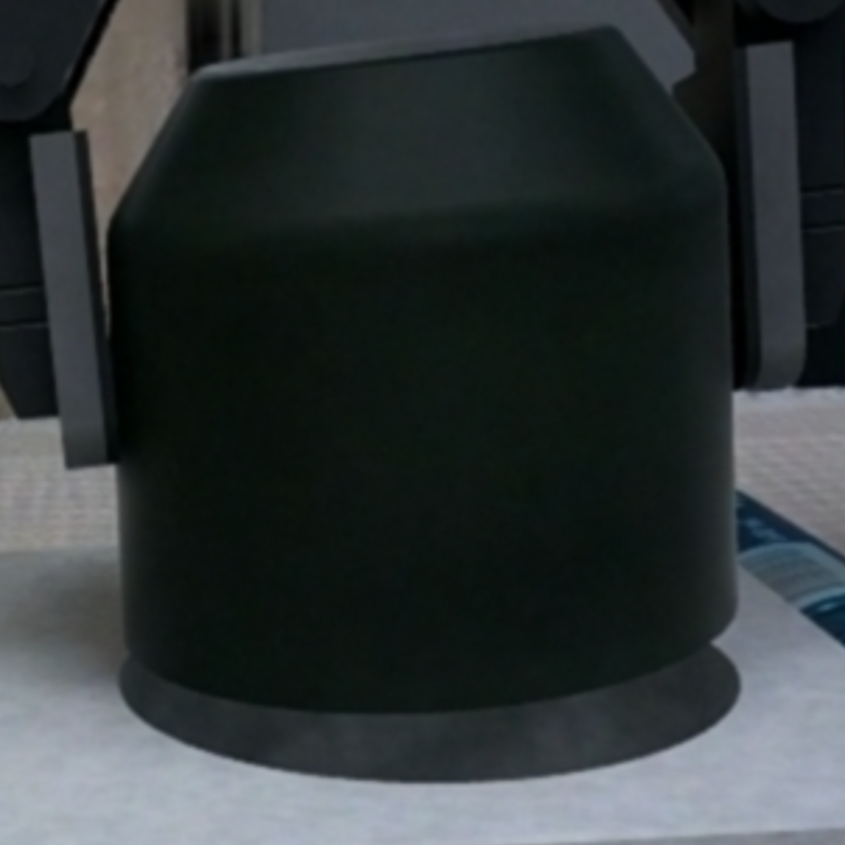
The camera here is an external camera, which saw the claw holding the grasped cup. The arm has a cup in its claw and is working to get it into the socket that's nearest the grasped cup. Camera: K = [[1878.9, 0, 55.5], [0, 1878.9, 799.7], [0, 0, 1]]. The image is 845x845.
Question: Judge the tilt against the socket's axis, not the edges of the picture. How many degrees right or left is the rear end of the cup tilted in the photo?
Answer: 3° left.
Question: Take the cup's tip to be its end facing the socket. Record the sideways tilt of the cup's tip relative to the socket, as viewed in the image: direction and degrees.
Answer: Right, 3°
